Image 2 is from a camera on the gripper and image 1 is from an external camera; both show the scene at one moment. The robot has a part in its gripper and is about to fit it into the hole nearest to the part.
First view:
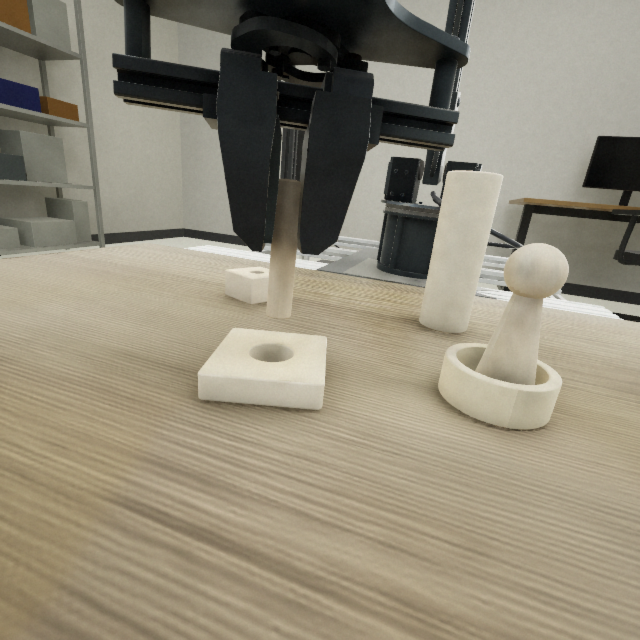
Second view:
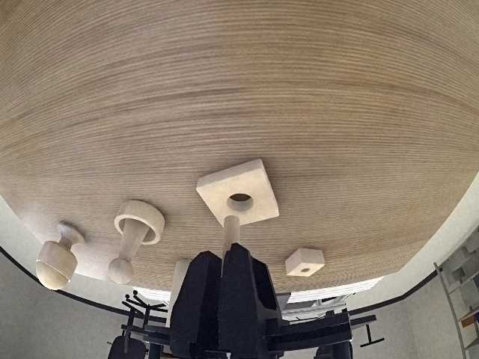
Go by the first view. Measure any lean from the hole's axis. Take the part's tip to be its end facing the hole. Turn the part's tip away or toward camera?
away
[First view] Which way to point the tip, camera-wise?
Away from the camera.
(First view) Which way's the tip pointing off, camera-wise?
Toward the camera.
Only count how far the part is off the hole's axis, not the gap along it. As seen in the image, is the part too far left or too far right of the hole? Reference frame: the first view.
Too far right
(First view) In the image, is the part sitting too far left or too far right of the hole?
Right
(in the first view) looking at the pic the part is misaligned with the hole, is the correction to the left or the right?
to the left
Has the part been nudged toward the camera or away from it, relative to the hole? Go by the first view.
Toward it
